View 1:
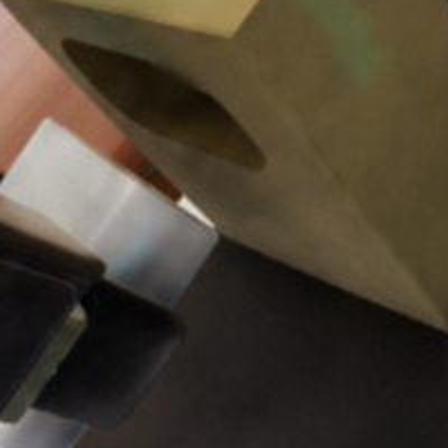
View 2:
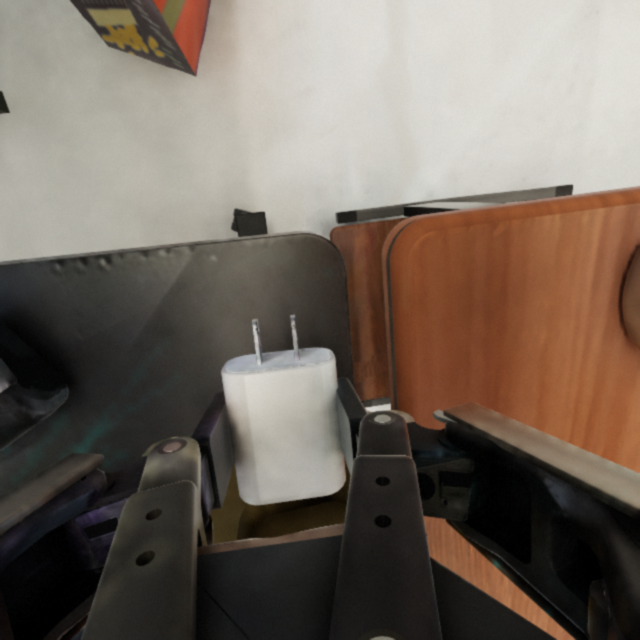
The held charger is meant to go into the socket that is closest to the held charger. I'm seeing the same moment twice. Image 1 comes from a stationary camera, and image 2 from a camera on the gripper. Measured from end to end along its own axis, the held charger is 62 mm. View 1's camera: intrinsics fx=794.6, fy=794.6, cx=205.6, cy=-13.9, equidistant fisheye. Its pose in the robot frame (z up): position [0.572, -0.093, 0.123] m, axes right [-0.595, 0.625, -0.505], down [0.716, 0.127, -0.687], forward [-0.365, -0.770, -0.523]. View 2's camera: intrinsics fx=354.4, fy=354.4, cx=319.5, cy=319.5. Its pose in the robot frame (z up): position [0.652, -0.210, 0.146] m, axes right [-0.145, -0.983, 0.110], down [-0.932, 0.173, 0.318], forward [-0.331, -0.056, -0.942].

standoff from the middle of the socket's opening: 11 mm
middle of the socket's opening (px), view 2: (295, 516)
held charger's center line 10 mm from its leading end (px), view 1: (96, 221)
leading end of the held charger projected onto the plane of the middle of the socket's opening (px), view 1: (168, 121)
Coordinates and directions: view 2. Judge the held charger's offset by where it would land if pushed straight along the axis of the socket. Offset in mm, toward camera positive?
-5 mm
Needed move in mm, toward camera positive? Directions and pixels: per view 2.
5 mm
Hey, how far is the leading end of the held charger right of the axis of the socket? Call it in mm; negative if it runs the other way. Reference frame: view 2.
3
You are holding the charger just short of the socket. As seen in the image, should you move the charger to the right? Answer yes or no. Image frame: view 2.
No
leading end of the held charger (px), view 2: (293, 480)
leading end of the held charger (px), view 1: (130, 172)
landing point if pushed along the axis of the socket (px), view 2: (299, 503)
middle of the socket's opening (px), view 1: (157, 103)
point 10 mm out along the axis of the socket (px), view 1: (122, 150)
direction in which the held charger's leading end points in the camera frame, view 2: [0.09, 0.98, 0.18]
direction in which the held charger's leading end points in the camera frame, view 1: [0.55, -0.80, 0.23]
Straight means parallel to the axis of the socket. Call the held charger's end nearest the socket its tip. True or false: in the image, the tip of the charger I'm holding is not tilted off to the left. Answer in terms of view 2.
False
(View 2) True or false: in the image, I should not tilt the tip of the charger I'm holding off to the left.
True
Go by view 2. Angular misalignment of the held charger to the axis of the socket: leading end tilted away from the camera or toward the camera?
toward
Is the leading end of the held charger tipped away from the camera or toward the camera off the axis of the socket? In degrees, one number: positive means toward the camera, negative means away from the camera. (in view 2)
8
